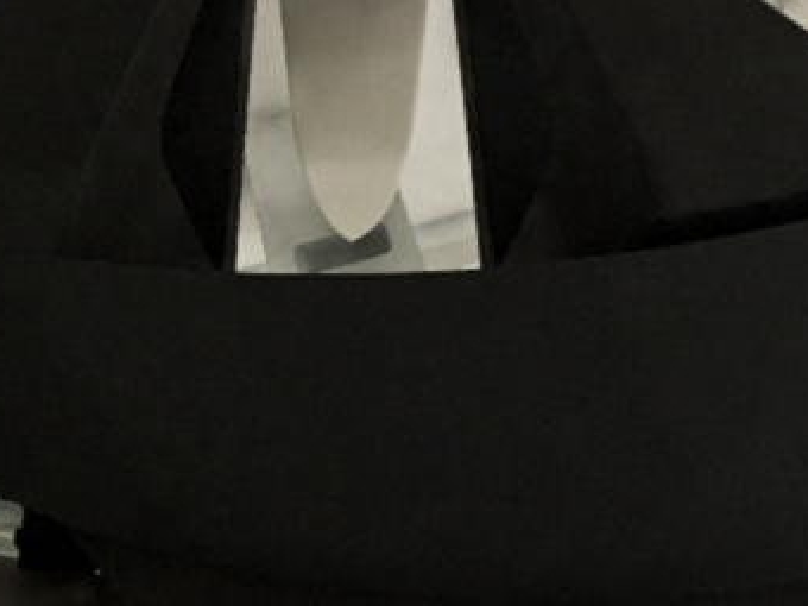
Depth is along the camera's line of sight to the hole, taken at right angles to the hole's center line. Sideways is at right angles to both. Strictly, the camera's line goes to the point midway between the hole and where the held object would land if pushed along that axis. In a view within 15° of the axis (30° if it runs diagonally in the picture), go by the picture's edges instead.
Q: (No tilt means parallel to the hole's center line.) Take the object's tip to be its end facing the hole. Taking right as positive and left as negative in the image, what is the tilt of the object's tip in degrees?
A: -9.0°

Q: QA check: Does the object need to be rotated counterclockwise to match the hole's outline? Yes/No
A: Yes

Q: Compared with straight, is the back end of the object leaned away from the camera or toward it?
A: Toward the camera

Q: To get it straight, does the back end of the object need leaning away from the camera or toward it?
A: Away from the camera

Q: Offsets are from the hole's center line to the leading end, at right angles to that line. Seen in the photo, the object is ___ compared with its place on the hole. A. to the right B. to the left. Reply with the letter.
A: A

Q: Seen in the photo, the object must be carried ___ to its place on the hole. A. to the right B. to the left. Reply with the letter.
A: B
